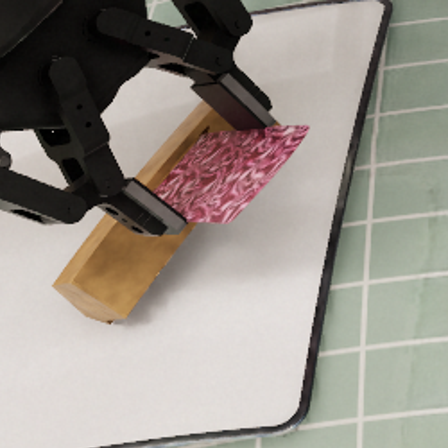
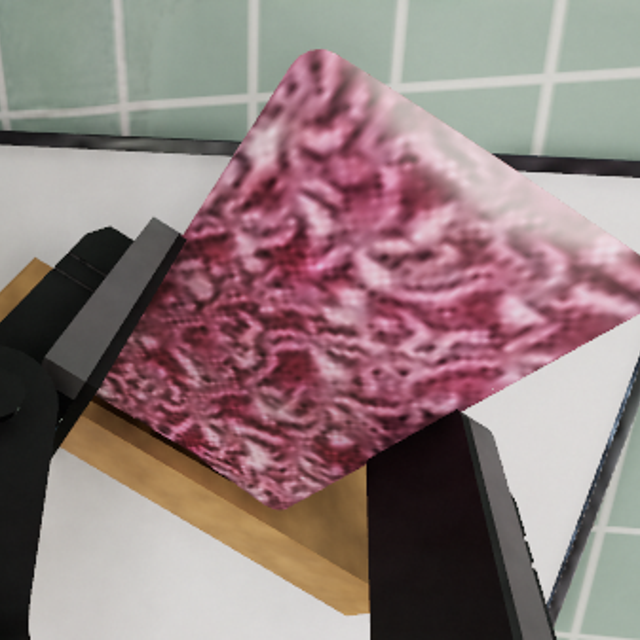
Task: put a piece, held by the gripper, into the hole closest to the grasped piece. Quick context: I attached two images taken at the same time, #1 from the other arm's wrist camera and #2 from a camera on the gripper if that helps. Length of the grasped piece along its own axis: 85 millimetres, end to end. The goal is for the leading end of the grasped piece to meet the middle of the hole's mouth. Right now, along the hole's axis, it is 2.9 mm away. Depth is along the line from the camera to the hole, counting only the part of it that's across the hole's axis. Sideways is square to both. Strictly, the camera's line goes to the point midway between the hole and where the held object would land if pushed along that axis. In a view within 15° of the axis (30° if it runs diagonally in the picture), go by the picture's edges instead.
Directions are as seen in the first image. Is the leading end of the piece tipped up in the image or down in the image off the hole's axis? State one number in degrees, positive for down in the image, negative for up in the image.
-7
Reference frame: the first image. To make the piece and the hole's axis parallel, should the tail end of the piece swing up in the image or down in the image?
Up
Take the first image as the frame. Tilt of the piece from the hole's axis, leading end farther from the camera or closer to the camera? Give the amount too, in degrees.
Closer, 1°
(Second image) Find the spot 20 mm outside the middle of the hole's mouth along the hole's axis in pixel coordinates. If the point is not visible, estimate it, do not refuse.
(190, 397)
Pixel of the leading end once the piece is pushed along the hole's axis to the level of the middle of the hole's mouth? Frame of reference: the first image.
(162, 177)
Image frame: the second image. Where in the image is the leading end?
(182, 449)
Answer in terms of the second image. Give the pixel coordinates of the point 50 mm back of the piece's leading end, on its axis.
(314, 331)
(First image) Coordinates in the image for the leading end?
(165, 177)
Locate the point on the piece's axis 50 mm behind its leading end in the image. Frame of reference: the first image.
(224, 174)
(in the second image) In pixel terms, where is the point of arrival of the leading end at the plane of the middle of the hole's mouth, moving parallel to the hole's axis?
(178, 453)
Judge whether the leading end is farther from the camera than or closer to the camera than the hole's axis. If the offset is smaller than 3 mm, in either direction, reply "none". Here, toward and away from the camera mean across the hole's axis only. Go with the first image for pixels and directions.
Closer
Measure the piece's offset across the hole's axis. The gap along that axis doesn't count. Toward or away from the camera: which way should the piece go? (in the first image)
Away from the camera
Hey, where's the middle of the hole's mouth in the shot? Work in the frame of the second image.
(160, 432)
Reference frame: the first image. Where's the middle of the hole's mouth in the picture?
(173, 171)
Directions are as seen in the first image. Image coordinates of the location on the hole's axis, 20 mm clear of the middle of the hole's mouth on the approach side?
(195, 165)
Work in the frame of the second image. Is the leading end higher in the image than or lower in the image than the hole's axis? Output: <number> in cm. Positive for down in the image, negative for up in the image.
+0.48
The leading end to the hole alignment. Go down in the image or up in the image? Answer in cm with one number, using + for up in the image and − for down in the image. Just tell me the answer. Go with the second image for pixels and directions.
+0.48
